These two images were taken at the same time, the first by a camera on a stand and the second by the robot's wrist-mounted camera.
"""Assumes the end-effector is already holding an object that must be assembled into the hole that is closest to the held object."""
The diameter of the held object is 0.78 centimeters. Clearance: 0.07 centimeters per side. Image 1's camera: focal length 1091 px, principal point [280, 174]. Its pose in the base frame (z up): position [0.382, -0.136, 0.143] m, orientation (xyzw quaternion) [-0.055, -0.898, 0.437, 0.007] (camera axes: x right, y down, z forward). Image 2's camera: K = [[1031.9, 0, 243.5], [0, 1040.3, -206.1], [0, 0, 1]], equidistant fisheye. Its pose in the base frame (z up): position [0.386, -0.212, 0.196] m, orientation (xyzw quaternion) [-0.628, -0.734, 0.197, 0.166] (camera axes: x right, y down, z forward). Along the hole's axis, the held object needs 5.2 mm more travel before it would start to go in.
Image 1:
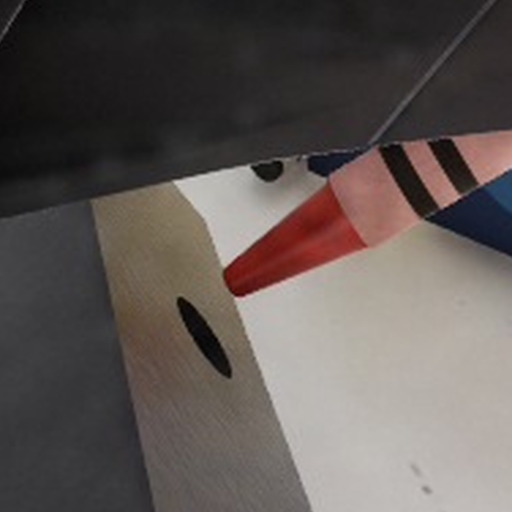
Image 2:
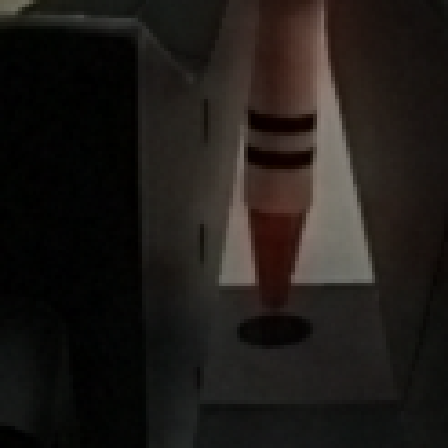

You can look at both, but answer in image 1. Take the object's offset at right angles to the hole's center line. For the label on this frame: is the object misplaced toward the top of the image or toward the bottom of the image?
Top
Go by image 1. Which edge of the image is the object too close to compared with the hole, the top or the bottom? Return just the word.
top
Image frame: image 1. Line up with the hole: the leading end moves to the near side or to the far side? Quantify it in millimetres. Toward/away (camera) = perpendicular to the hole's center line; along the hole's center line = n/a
Far side, 2.6 mm
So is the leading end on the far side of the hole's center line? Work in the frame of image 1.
No
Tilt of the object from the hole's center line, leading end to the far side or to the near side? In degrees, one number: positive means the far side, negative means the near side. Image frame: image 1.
5
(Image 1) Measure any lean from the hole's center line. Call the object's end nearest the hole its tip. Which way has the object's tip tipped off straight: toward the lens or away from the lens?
Away from the lens, by 5°.
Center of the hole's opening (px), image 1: [204, 337]
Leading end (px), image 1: [229, 284]
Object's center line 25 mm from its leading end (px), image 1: [463, 145]
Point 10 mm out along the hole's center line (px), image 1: [291, 279]
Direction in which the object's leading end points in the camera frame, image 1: [-0.84, 0.52, 0.16]
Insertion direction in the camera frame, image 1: [-0.83, 0.56, 0.08]
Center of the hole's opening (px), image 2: [274, 330]
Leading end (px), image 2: [272, 306]
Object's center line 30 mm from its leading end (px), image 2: [284, 57]
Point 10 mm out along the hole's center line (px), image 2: [270, 256]
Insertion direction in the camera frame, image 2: [0.06, 1.00, -0.04]
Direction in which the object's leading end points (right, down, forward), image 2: [-0.04, 1.00, -0.03]
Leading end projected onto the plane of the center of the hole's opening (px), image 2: [274, 344]
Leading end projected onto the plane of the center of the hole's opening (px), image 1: [183, 315]
